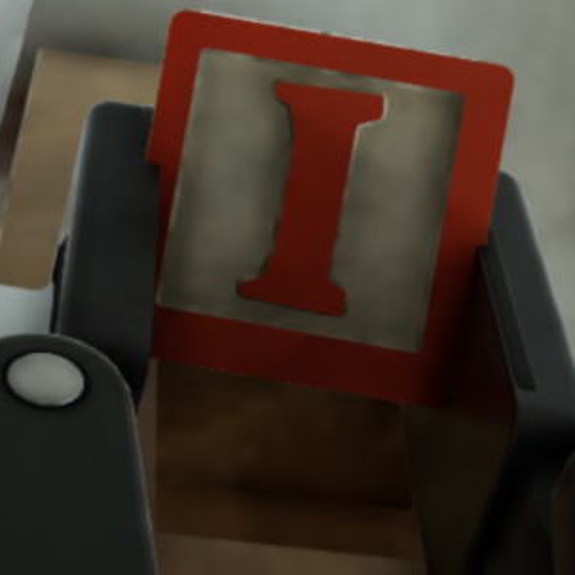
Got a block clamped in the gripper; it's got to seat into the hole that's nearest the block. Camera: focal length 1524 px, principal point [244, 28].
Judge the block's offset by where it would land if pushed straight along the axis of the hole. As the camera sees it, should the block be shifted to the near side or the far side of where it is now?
the near side

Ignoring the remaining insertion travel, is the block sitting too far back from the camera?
Yes.

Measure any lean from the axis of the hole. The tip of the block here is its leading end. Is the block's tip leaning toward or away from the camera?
It's leaning toward the camera.

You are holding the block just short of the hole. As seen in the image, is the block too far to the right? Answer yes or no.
No

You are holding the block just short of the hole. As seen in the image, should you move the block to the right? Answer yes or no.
Yes

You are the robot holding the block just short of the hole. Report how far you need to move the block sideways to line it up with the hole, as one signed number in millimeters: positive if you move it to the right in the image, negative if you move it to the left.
+5 mm

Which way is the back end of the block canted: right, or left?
It's canted left.

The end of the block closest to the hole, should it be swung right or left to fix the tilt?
It should be swung left.
